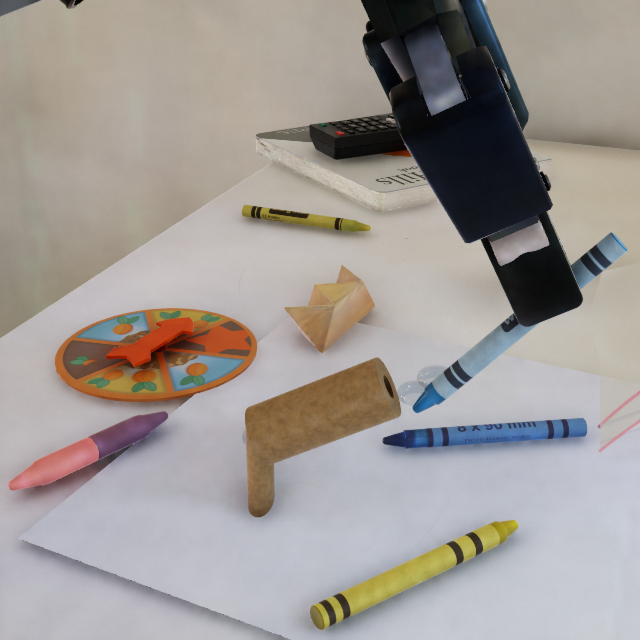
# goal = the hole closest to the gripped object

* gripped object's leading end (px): (414, 410)
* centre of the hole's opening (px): (388, 386)
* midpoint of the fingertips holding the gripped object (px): (550, 305)
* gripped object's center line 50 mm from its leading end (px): (521, 321)
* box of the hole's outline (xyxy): [383, 375, 393, 398]
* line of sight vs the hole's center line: 78°
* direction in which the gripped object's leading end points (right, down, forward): [-0.69, 0.63, 0.36]
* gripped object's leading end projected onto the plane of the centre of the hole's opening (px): (401, 415)
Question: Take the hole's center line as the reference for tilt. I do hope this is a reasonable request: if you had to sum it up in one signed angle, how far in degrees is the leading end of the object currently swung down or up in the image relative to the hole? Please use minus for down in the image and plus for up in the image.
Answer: -18°
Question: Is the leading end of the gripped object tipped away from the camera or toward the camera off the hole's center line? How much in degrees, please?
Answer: away, 11°
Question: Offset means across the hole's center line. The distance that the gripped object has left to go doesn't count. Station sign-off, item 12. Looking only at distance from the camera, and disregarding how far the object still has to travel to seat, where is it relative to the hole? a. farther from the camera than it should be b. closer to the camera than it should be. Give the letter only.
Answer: a
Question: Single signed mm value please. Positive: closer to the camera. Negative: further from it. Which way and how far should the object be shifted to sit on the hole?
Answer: 3
